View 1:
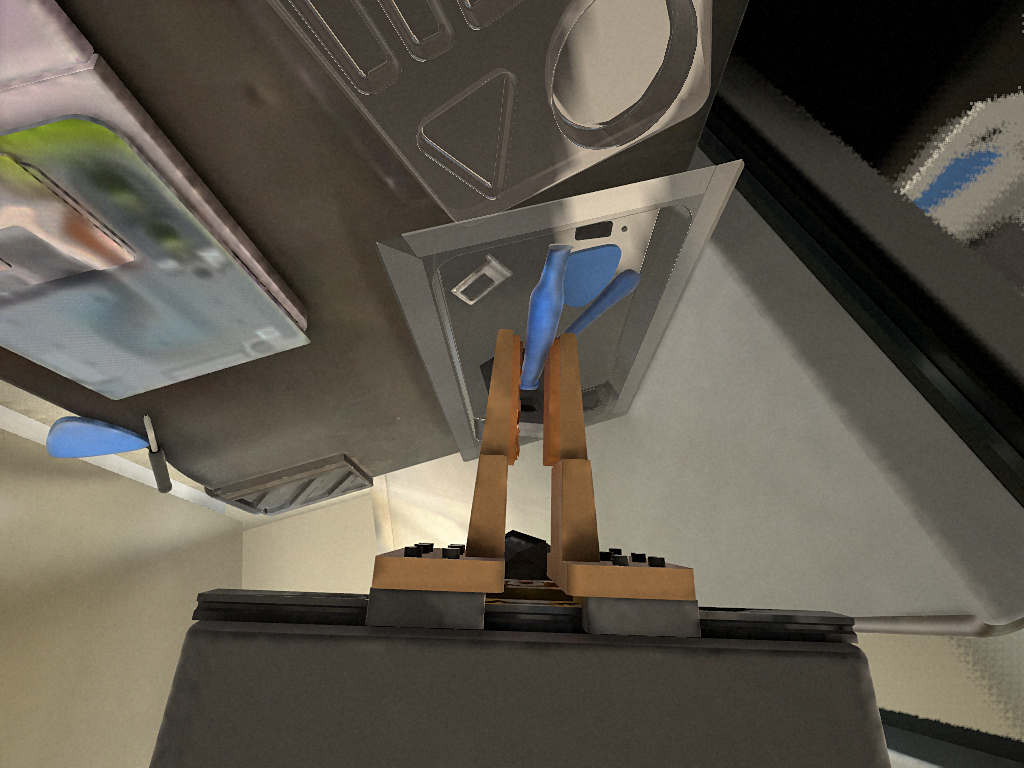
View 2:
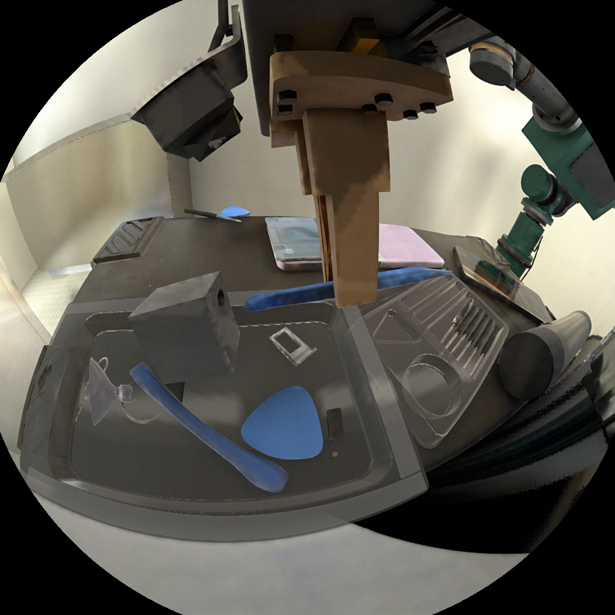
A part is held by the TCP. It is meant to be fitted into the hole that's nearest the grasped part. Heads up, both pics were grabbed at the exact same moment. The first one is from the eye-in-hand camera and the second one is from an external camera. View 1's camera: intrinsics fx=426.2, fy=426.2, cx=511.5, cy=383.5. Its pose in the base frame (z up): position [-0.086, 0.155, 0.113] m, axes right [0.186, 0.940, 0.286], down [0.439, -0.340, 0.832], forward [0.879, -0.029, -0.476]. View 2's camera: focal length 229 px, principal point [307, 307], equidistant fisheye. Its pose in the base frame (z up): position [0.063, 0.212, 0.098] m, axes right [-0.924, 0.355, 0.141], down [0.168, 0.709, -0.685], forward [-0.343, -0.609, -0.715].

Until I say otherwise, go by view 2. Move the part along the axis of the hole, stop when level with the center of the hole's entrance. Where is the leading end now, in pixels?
[225, 309]

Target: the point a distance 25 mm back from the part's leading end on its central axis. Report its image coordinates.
[313, 291]

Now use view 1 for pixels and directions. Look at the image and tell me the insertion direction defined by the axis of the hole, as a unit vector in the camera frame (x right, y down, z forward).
[-0.02, 0.29, 0.96]

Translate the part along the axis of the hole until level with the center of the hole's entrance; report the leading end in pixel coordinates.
[524, 392]

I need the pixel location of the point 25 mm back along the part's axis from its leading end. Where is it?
[531, 364]

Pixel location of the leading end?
[525, 387]

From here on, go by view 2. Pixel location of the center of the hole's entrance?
[221, 298]

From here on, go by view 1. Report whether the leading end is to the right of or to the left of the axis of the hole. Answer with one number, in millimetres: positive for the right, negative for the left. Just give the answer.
-1.4

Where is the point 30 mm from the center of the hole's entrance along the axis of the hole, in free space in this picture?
[531, 382]

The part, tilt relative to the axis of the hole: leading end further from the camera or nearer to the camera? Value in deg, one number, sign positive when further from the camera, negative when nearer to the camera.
-1

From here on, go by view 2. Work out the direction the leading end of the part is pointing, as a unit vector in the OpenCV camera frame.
[-0.98, 0.19, -0.08]

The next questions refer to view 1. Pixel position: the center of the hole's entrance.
[526, 404]

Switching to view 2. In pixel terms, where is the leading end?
[244, 304]

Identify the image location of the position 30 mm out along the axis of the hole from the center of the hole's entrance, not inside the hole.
[305, 279]

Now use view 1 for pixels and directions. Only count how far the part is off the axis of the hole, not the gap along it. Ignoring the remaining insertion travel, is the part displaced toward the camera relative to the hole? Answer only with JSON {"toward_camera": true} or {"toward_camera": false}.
{"toward_camera": false}

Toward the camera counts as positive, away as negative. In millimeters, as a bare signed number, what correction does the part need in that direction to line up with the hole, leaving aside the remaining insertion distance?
4.6

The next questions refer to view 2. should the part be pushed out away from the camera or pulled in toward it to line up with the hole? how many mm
pulled in toward the camera, 2.6 mm

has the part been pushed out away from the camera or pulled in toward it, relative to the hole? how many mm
pushed out away from the camera, 2.6 mm
